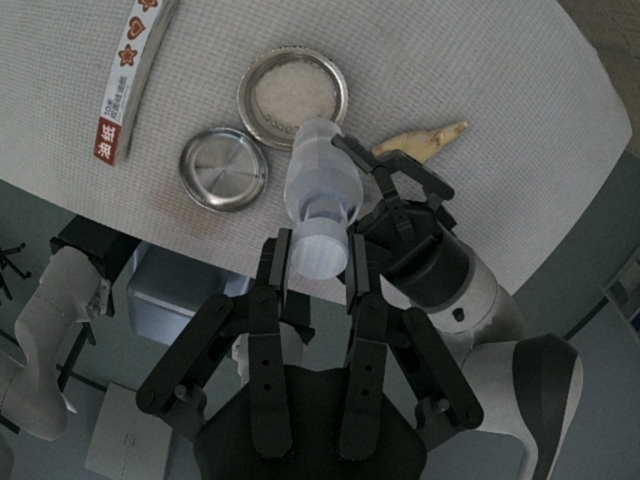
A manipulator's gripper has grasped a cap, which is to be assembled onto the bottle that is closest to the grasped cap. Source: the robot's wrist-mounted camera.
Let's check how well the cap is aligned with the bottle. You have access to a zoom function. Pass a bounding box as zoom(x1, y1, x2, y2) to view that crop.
zoom(240, 180, 360, 300)
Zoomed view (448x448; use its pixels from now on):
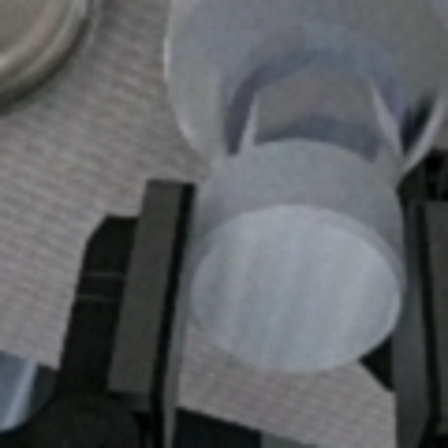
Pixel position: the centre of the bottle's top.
(322, 177)
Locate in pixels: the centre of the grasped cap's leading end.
(298, 224)
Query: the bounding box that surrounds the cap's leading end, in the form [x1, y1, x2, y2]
[194, 139, 402, 300]
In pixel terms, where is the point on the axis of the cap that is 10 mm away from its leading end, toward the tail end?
(296, 269)
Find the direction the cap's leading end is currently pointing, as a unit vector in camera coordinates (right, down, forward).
[0.03, -0.63, 0.77]
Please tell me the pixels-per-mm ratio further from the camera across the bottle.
5.3
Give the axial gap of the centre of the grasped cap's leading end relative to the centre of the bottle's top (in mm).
9.6
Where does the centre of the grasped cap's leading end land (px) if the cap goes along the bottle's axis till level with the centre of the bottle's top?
(296, 188)
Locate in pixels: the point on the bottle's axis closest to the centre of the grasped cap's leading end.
(326, 213)
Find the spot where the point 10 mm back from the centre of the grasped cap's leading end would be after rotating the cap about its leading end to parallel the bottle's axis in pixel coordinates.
(300, 266)
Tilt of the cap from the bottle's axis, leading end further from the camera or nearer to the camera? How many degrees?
2° nearer
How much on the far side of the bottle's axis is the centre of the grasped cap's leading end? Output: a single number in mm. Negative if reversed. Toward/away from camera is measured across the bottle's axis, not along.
1.7
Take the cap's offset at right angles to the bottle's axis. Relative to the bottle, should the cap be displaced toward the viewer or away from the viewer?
Toward the viewer
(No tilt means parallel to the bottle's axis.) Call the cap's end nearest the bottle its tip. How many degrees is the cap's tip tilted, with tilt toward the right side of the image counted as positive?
4°
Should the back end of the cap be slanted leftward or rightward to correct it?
It should be slanted rightward.
